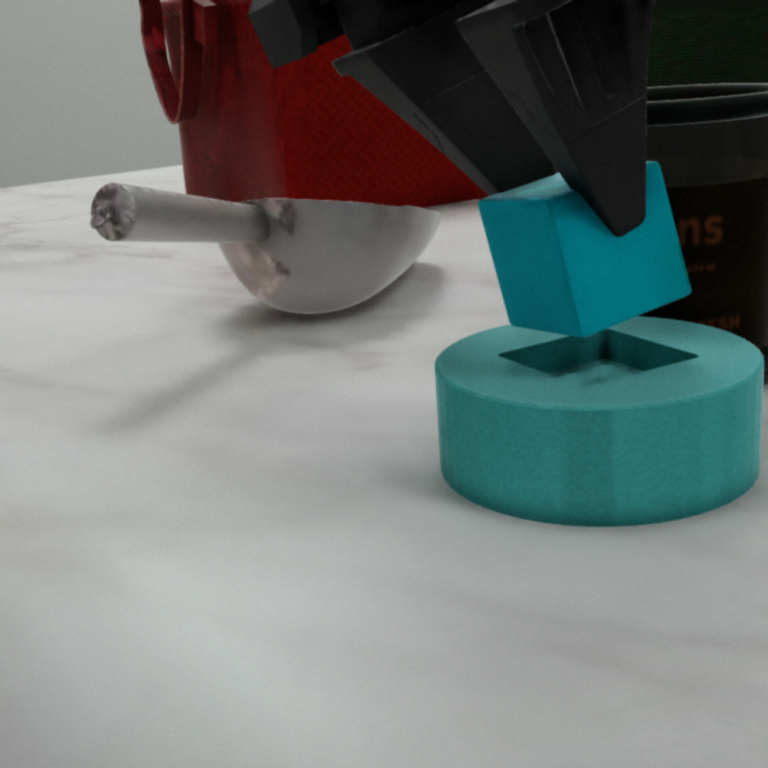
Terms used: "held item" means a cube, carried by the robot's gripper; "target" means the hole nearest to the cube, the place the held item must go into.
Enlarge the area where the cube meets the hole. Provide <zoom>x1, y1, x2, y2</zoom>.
<zoom>378, 30, 768, 420</zoom>
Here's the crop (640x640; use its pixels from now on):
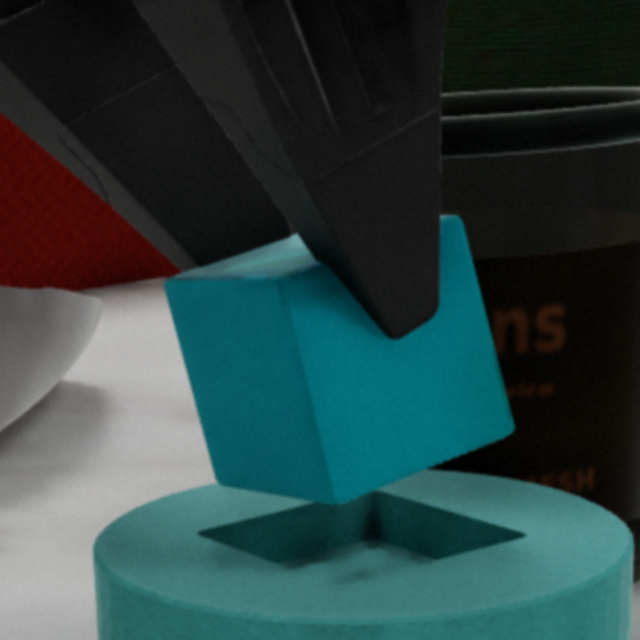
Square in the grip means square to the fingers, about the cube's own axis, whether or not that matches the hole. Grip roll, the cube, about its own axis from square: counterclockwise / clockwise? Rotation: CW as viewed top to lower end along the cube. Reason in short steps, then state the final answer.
Across its lower end, its midline runs from [269, 497] to [446, 426]
Square in the fingers, that would run from [271, 498] to [444, 426]
So it's rolled about 2° clockwise
Answer: clockwise
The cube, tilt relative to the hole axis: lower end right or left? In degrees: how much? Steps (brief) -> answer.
Lower end at [359, 461]
30 mm back along its center line: [323, 296]
If it were straight, that would be at [357, 291]
The difference has a component of 34.0 px left
At about 5.92 px/mm, that's 34.0 / 5.92 = 5.7 mm
Its top leans asin(5.7 / 30) = 11° that way, so its lower end points right
Answer: right, 11 deg
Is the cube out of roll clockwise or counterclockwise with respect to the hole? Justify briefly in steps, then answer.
Across its lower end, its midline runs from [269, 497] to [446, 426]
Matched to the hole, that would run from [271, 498] to [443, 426]
So it's rolled about 3° clockwise
Answer: clockwise
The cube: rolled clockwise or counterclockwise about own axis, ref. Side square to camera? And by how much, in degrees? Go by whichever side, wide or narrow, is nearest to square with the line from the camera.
counterclockwise, 34 deg
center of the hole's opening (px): [355, 533]
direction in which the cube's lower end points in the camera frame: [0.26, 0.93, 0.27]
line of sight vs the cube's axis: 75 deg
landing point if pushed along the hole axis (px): [360, 533]
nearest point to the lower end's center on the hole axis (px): [354, 461]
